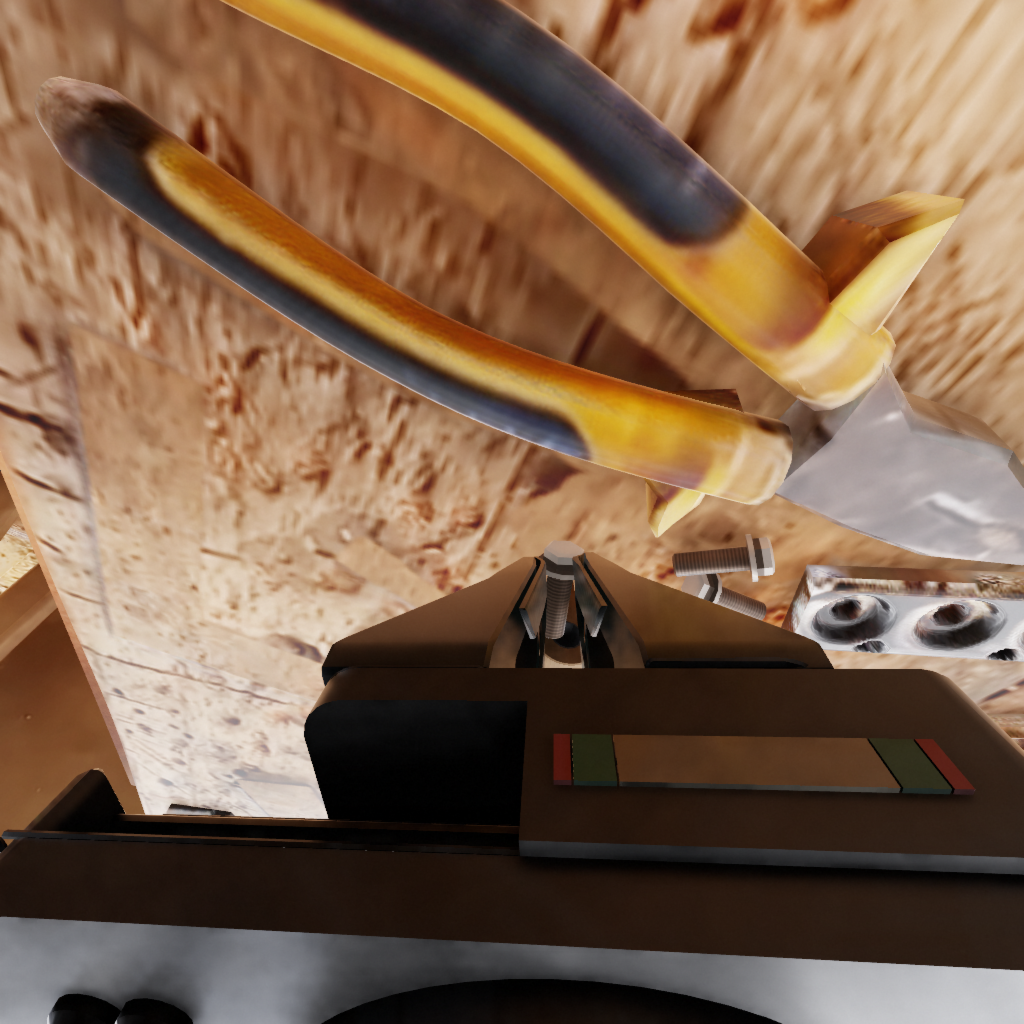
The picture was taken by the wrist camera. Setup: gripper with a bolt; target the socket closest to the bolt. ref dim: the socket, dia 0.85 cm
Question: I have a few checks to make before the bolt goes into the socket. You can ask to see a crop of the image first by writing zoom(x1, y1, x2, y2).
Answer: zoom(460, 510, 630, 680)
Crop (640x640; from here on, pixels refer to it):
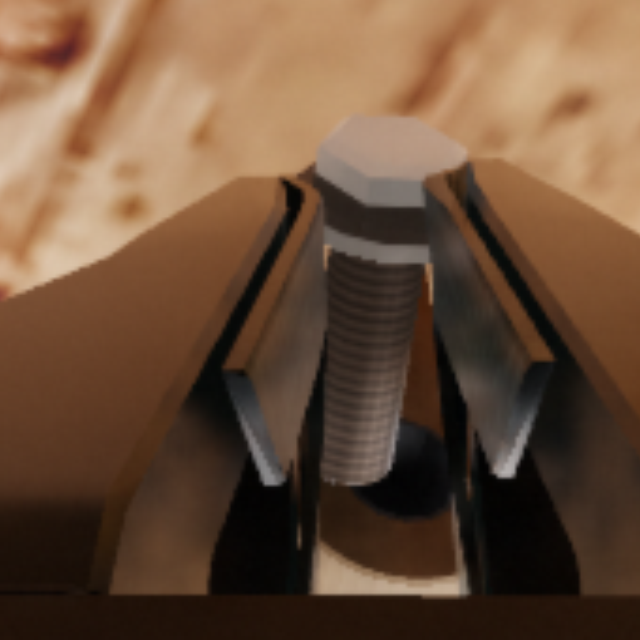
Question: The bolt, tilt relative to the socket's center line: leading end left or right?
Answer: right
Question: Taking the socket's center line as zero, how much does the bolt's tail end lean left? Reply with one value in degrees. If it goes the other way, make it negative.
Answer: 5
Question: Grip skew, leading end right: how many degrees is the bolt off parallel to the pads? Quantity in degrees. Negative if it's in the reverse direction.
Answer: -9
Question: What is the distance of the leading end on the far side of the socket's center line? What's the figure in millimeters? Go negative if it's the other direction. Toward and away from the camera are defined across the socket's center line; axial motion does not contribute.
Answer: -3.2
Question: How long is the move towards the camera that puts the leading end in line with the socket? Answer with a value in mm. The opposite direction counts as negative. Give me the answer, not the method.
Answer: -3.2
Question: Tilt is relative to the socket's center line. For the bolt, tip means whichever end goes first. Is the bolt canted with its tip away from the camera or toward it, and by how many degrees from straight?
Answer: Tip toward the camera, 18°
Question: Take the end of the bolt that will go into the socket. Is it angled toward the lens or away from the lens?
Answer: Toward the lens
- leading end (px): (344, 463)
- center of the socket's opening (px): (403, 469)
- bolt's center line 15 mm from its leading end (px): (372, 285)
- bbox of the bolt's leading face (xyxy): [298, 436, 389, 491]
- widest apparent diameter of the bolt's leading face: 94 px
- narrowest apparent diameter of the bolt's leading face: 53 px
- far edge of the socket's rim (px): (414, 426)
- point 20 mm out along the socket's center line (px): (453, 294)
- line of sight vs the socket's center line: 38°
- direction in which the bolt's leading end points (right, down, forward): [-0.10, 0.92, 0.37]
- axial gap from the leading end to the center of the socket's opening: 2.9 mm
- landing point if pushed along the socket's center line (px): (338, 486)
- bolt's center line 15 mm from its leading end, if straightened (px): (376, 331)
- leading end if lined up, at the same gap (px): (410, 446)
